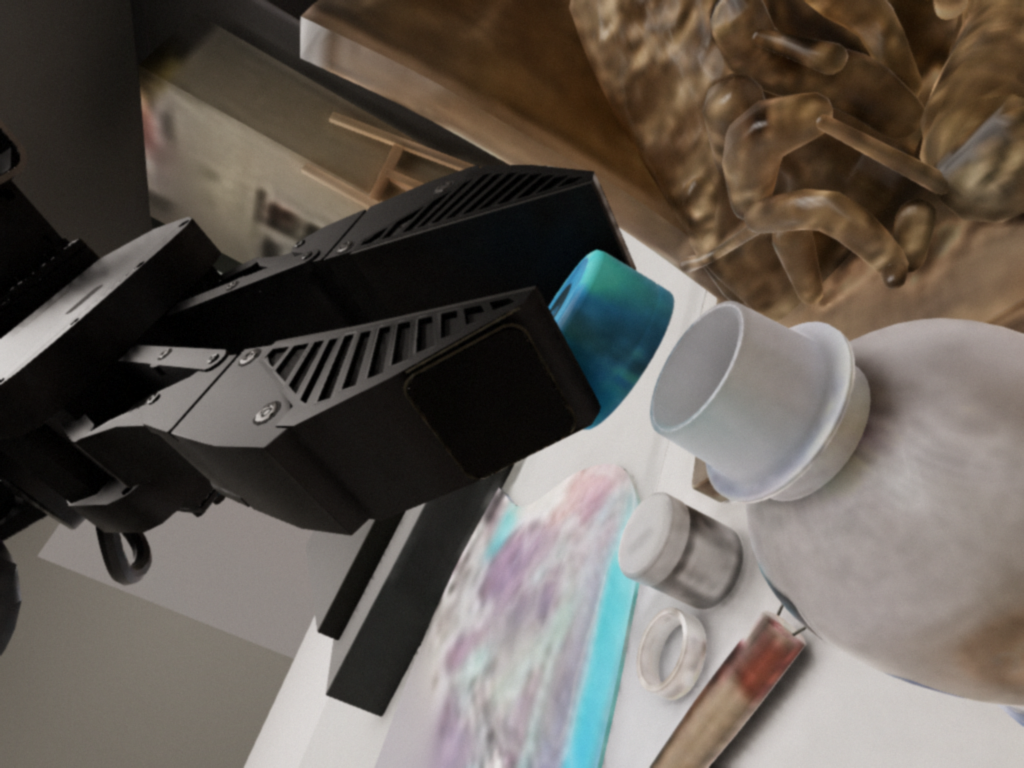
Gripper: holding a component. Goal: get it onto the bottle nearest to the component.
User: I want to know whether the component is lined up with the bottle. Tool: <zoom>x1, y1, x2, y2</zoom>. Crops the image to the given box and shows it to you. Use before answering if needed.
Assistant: <zoom>520, 220, 840, 540</zoom>
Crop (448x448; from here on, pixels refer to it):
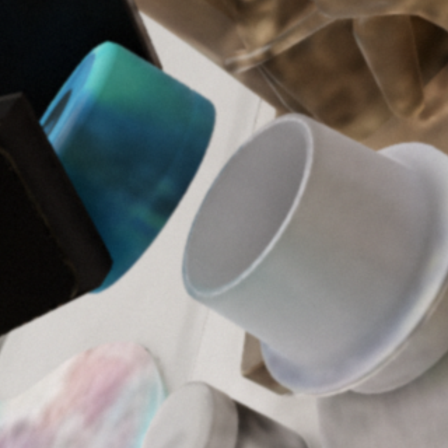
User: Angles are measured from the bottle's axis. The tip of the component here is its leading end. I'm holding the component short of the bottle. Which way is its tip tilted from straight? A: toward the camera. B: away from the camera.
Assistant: A
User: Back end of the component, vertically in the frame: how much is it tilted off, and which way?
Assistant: 3°, up
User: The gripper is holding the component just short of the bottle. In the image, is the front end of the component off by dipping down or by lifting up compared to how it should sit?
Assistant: down
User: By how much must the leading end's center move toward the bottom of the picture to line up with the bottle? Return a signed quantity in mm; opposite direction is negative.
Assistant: -5.0
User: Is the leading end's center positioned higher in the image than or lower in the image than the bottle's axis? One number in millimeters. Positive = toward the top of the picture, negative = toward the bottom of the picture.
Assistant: -5.0
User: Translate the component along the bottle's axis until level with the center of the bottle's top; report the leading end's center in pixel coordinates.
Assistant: (173, 212)
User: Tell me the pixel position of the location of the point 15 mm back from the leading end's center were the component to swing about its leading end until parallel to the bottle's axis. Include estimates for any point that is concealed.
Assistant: (54, 147)
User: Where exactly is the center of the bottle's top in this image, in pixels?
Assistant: (244, 206)
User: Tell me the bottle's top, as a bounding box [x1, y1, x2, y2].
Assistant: [181, 112, 317, 302]
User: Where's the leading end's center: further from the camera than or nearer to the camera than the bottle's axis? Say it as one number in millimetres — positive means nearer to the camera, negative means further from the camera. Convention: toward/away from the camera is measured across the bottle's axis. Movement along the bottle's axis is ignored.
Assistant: -19.2
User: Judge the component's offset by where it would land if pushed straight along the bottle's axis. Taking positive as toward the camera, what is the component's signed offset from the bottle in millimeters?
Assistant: -19.2 mm
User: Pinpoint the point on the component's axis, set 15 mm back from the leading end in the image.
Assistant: (56, 141)
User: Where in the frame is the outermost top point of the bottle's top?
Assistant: (300, 111)
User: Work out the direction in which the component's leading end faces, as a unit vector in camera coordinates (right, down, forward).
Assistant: [0.85, 0.52, 0.11]
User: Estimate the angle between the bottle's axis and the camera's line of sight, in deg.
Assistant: 66 degrees
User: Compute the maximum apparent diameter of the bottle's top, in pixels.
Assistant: 214 px
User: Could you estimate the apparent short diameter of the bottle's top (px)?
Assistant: 88 px
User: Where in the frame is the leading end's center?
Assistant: (148, 198)
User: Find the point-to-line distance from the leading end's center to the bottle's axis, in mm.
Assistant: 19.8 mm
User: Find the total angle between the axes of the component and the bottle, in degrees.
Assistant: 6 degrees
